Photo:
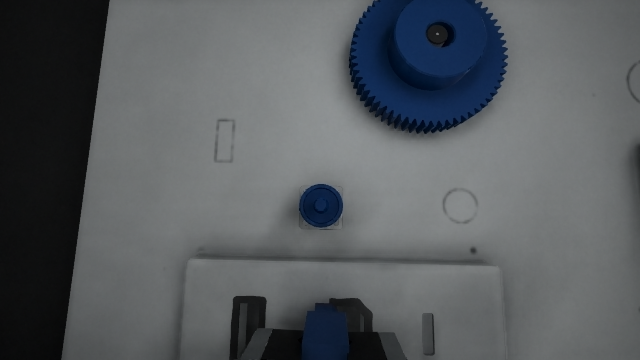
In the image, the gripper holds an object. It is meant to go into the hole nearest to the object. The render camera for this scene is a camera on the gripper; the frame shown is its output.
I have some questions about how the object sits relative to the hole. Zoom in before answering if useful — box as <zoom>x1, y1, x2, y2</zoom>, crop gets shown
<zoom>260, 240, 380, 360</zoom>
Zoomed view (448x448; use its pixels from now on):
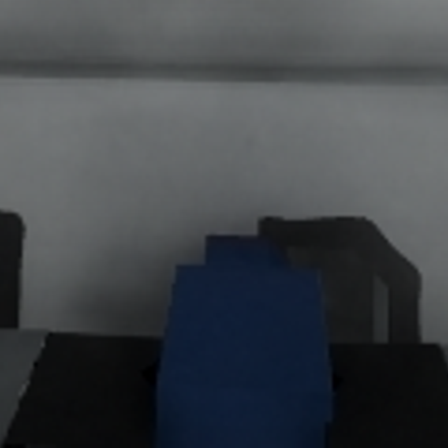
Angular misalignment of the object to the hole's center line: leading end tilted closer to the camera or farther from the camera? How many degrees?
7 degrees closer
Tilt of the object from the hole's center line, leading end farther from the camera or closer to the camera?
Closer
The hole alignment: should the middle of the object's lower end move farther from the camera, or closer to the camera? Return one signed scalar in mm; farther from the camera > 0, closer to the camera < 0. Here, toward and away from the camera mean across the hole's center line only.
4
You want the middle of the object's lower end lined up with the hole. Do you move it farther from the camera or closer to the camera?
Farther
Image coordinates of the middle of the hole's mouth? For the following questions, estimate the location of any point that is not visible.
(337, 350)
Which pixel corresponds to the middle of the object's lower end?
(246, 324)
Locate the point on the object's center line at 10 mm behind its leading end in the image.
(244, 390)
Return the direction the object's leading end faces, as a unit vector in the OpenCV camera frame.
[0.04, 0.00, 1.00]
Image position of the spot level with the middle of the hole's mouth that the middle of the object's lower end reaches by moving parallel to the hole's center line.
(246, 319)
